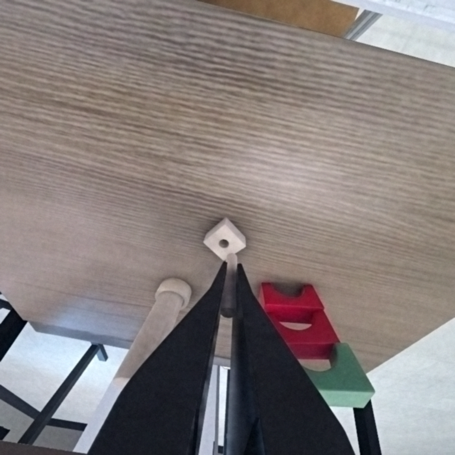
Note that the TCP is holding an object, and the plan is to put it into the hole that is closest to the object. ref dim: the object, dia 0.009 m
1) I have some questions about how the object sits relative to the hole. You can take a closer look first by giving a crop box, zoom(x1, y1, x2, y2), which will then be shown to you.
zoom(190, 220, 290, 320)
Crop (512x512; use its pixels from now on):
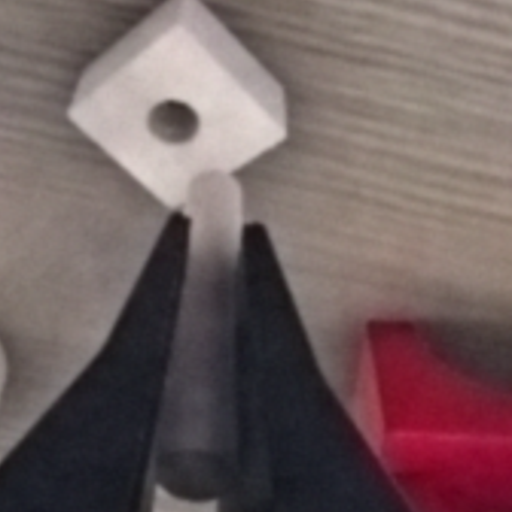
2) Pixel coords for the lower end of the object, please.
[214, 191]
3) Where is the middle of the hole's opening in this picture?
[172, 124]
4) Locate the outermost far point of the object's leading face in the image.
[211, 212]
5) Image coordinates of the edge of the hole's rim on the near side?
[175, 102]
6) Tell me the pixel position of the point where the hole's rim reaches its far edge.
[170, 145]
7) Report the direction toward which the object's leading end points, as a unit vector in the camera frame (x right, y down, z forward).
[0.07, -0.45, 0.89]
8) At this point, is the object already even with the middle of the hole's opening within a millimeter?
no
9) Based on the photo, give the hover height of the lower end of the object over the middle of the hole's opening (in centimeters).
1.61 cm
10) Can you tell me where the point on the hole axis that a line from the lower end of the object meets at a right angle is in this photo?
[163, 179]
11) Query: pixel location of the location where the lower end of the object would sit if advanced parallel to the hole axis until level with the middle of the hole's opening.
[218, 134]
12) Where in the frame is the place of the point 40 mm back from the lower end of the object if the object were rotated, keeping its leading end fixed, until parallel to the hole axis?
[199, 409]
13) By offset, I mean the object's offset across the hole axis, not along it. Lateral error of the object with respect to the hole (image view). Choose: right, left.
Right
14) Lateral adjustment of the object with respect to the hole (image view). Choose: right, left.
Left
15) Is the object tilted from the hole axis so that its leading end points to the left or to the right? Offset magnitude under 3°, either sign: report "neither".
neither
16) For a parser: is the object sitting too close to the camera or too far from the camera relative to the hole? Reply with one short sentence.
It is too far from the camera.
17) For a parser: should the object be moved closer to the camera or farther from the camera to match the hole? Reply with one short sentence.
It should be moved closer to the camera.
